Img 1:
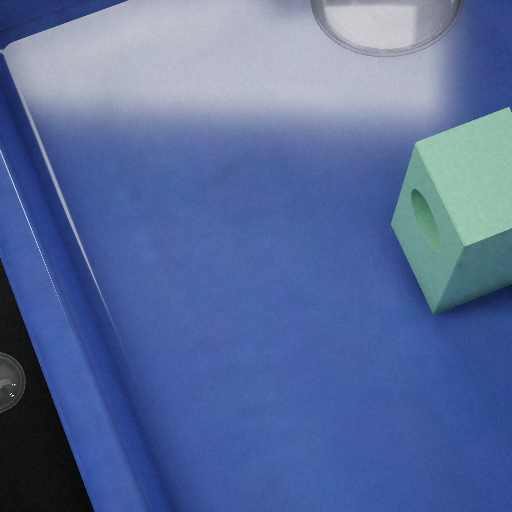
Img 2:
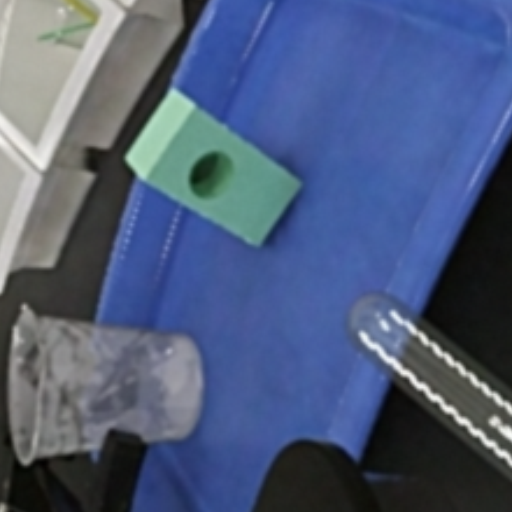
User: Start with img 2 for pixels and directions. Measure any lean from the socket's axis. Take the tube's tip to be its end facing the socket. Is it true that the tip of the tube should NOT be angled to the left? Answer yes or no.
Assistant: yes
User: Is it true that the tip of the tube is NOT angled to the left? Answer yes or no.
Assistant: no
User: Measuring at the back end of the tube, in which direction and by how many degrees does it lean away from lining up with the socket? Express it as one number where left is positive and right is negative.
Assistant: -6°
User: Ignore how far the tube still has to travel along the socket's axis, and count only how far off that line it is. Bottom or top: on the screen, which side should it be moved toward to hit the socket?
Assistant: bottom
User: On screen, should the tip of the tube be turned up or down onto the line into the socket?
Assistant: down
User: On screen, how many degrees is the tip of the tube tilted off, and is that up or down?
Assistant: 16°, up
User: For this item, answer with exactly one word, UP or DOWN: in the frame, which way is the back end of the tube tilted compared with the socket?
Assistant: DOWN
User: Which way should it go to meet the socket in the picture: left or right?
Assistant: Right
